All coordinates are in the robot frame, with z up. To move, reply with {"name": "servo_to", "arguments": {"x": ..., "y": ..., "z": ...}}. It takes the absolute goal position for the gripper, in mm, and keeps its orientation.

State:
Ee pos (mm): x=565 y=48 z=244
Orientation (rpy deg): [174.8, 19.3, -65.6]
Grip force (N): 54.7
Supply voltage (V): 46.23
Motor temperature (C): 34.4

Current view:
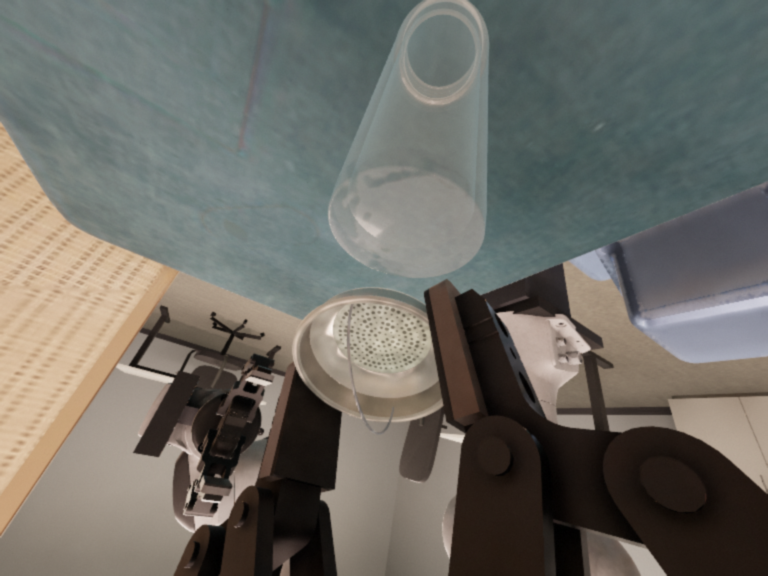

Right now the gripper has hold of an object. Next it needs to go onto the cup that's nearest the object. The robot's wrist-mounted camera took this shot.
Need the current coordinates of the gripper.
x=565 y=48 z=244
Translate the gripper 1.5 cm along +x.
{"name": "servo_to", "arguments": {"x": 580, "y": 48, "z": 244}}
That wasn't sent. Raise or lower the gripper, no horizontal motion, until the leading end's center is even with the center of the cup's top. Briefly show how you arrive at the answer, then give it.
Now at x=565 y=48 z=244
Move by x=0 y=0 z=-47
x: 565 + 0 = 565
y: 48 + 0 = 48
z: 244 - 47 = 197
Final answer: {"name": "servo_to", "arguments": {"x": 565, "y": 48, "z": 197}}
